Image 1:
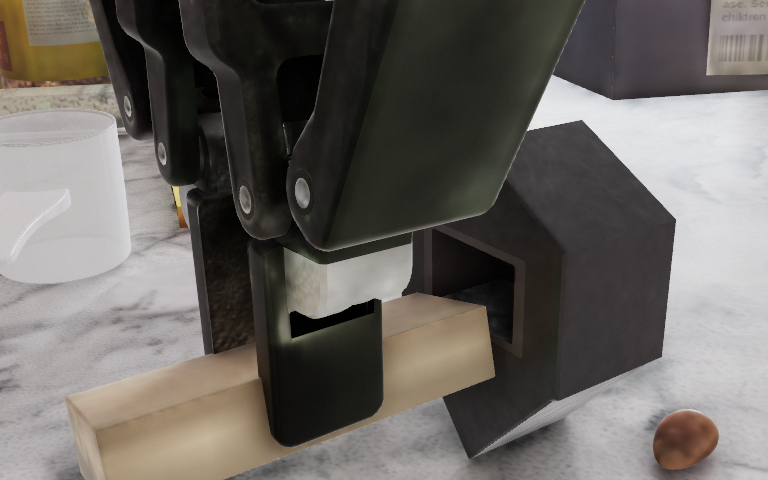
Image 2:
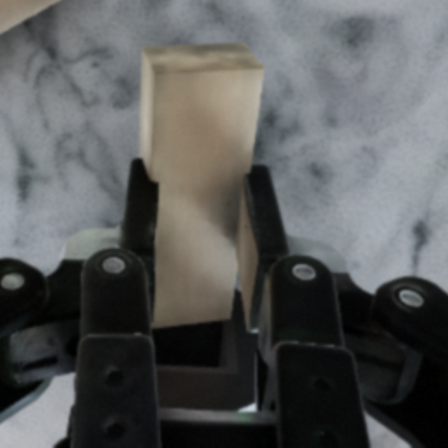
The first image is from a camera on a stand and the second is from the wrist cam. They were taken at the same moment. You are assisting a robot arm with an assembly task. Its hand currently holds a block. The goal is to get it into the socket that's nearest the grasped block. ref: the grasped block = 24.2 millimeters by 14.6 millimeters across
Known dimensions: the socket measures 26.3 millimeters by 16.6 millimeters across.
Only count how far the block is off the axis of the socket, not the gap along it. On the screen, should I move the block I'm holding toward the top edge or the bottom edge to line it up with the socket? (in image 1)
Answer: top
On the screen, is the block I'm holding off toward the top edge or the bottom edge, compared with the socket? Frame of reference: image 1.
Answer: bottom
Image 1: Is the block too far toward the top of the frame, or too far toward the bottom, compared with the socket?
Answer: Too far toward the bottom
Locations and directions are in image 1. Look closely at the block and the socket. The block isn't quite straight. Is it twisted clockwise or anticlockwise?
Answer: anticlockwise
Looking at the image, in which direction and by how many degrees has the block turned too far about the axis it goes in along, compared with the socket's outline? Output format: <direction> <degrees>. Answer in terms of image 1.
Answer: counterclockwise 14
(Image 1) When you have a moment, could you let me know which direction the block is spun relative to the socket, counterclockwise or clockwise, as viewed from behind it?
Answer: Counterclockwise
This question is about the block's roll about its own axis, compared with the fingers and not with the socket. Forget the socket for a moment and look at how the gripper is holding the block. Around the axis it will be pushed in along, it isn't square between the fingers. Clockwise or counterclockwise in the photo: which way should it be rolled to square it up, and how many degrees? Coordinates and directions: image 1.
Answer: clockwise, 13 degrees
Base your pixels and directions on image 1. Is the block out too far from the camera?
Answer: Yes
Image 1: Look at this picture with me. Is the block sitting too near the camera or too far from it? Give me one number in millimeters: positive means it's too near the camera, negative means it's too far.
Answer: -6.6 mm
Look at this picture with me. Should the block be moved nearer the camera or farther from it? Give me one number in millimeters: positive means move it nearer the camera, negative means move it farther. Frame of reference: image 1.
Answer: +6.6 mm
